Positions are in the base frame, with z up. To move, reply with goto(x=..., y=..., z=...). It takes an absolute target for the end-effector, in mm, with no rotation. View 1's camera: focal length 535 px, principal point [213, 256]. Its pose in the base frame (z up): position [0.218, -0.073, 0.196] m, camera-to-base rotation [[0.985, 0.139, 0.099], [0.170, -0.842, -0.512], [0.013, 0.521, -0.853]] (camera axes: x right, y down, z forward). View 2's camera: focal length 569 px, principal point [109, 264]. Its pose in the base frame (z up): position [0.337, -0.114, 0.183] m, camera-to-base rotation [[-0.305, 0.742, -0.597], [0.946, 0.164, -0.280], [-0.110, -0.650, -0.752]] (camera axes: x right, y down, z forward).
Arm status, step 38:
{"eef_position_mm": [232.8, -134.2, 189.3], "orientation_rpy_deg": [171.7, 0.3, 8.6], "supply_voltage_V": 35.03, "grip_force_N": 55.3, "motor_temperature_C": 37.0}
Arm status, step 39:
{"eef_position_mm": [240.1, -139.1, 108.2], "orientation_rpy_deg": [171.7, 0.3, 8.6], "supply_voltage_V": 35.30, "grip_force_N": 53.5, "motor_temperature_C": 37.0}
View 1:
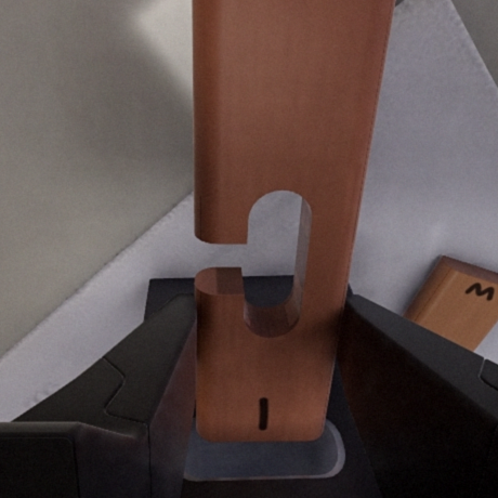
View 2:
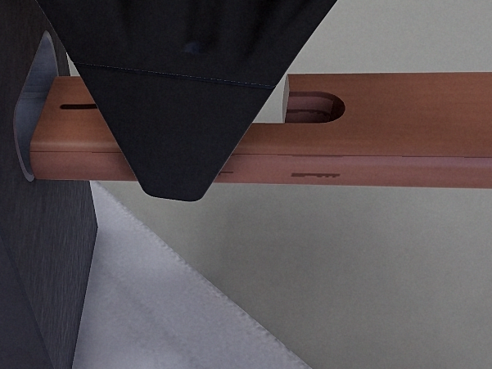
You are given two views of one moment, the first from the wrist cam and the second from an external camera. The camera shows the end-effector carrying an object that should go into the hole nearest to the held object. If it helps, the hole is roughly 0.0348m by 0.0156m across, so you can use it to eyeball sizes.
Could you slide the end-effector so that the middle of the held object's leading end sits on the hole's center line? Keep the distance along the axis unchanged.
goto(x=239.2, y=-139.3, z=113.2)
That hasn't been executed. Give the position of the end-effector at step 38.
[232.8, -134.2, 189.3]
